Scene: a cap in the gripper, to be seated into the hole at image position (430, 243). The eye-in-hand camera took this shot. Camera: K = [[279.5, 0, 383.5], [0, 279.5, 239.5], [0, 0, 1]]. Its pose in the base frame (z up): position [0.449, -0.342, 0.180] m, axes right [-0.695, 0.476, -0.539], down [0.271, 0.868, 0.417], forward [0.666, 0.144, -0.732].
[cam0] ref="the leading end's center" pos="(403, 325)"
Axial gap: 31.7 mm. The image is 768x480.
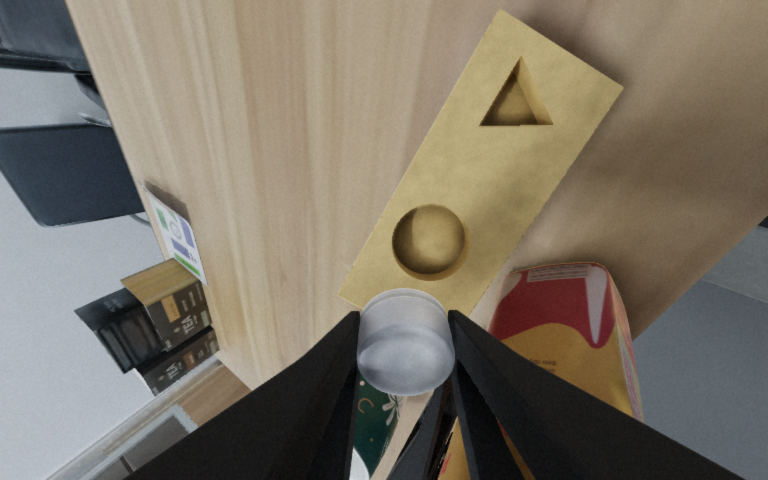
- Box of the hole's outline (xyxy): [391, 204, 470, 281]
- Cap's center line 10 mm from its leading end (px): (404, 347)
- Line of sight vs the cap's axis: 40.5 deg
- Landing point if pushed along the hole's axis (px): (401, 291)
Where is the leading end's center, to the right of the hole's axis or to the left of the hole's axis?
Left
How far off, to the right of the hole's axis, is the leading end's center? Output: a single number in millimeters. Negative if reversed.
-18.1
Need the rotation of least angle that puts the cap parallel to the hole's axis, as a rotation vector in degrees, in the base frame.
[10, -6, 7]
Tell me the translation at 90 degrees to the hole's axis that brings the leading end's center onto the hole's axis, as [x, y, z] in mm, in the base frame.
[-17.6, -13.3, -12.5]
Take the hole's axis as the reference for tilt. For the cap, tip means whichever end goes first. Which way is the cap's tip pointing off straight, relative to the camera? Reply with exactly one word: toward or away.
toward
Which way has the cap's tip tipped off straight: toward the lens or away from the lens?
Toward the lens, by 12.7°.
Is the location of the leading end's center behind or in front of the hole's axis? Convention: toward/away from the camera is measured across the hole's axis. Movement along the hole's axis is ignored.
Behind
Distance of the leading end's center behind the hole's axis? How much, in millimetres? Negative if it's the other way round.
17.7
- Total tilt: 13.0 deg
